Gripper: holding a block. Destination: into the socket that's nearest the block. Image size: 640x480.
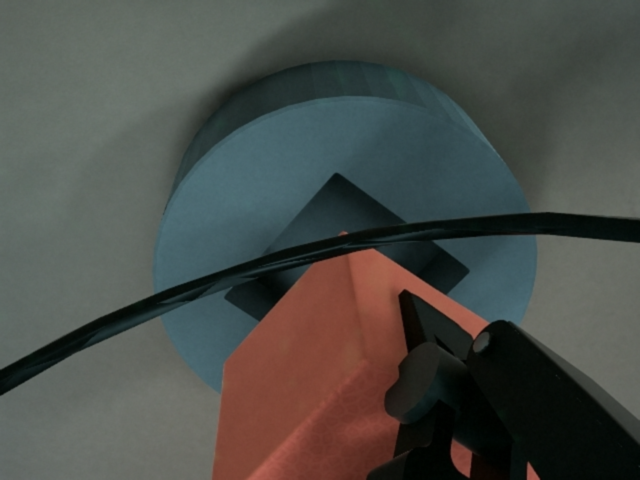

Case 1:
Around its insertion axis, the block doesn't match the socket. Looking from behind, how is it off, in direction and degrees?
Counter-clockwise by 2°

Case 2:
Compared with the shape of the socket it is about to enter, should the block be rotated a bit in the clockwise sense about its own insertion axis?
Yes

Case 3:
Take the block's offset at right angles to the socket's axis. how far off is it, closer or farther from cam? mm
farther, 4 mm

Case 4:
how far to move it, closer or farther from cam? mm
closer, 4 mm

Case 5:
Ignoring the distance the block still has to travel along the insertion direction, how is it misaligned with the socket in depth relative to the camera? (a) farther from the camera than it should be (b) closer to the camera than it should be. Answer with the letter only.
a
